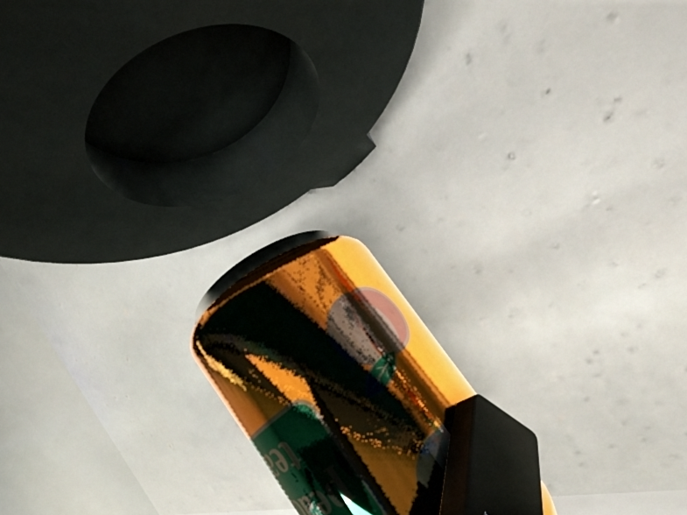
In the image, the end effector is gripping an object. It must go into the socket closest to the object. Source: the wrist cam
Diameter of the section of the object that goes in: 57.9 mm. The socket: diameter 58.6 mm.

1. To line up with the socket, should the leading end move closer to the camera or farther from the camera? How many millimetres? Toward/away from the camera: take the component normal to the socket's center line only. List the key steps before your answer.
Leading end at (274, 284), socket at (221, 137)
Gap along the axis ≈ 36.0 mm
Pushed straight in, it lands at (206, 178)
Its miss has a component of 30.6 px farther from the camera
Scale that way ≈ 2.26 px/mm
Offset = 30.6 / 2.26 = 13.5 mm
Final answer: 13.5 mm closer
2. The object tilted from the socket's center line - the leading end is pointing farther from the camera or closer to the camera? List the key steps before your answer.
If it were straight, the object would be seen about 78° from end-on
It's seen about 68° from end-on
Its back end leans 78 - 68 = 10° closer to the camera, so its leading end points farther from the camera
Final answer: farther
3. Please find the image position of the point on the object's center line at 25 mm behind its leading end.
(321, 352)
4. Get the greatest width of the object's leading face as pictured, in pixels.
170
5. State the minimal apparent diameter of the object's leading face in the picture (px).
66
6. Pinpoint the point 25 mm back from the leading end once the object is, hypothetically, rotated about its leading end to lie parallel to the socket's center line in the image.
(318, 355)
